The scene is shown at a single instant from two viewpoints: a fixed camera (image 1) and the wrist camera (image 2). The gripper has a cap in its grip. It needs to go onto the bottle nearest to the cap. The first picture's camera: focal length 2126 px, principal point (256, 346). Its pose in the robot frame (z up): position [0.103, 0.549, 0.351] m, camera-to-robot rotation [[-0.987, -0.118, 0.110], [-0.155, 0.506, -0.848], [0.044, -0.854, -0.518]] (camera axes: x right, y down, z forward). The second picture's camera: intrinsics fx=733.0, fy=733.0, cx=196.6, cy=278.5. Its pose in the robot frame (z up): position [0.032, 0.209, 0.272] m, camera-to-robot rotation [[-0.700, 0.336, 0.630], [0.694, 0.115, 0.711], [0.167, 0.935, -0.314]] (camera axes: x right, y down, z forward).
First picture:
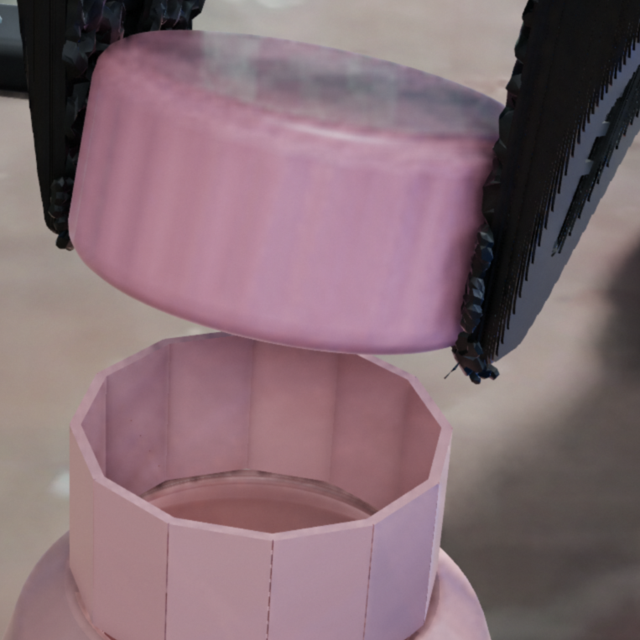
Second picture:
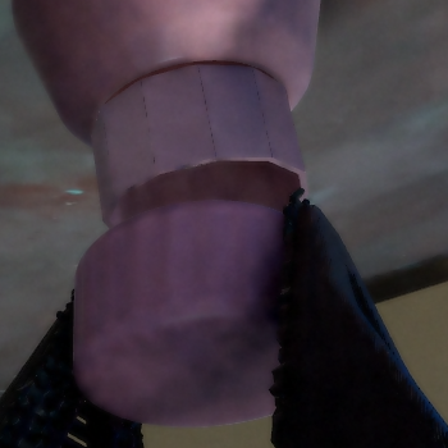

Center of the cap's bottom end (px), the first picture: (280, 283)
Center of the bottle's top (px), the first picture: (262, 425)
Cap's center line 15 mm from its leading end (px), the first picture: (303, 166)
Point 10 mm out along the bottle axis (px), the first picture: (265, 357)
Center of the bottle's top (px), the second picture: (207, 207)
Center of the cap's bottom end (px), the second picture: (200, 272)
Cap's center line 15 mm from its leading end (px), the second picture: (206, 333)
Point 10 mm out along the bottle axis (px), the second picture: (214, 247)
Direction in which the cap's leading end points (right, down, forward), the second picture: [-0.07, -0.84, 0.54]
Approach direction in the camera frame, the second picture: [-0.17, -0.93, 0.31]
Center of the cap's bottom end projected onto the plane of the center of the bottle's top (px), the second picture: (188, 201)
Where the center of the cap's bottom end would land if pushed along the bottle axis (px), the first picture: (273, 398)
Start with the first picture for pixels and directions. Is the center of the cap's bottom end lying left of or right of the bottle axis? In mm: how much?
1.2 mm right
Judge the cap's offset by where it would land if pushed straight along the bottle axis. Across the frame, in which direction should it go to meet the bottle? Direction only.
left
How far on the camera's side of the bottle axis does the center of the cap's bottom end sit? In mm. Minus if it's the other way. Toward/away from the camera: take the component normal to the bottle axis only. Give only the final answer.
-6.5
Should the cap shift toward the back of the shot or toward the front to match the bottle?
Toward the front
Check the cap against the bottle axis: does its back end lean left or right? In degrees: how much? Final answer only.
8° right
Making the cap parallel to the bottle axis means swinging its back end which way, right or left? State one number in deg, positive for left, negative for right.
8
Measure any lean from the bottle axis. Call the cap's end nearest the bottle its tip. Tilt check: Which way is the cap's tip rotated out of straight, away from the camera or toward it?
The tip is rotated 13° toward the camera.
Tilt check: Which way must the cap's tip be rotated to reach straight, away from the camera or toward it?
The tip must be rotated 13° away from the camera.
